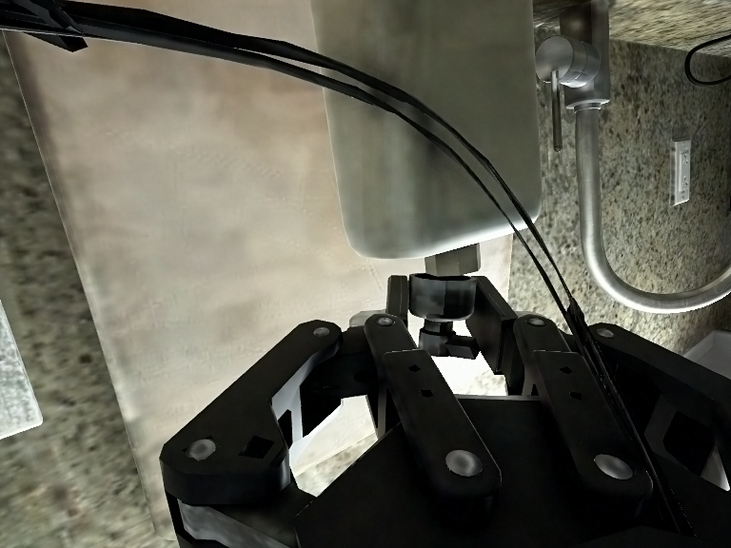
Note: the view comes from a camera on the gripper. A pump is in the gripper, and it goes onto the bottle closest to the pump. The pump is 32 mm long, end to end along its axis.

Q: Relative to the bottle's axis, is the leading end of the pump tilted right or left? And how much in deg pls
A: right, 10°
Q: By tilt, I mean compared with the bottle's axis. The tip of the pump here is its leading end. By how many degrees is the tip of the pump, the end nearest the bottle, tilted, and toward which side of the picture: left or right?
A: 10° to the right
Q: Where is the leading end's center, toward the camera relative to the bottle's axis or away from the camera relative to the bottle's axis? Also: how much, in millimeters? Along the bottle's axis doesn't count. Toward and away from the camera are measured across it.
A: away, 7.7 mm
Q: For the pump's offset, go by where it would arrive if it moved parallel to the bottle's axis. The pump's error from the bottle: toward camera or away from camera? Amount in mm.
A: Away from camera, 7.7 mm.
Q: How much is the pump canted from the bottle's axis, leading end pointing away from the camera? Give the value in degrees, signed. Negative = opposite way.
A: 5
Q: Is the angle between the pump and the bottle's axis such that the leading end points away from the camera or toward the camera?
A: away
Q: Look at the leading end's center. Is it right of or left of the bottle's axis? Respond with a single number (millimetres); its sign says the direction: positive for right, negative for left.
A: -4.2
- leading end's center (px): (442, 275)
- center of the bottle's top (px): (453, 269)
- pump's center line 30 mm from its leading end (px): (436, 350)
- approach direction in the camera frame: [-0.13, -0.97, -0.21]
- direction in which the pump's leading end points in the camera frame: [0.05, -0.99, -0.15]
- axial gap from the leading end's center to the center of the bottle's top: 3.6 mm
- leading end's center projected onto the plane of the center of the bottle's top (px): (441, 266)
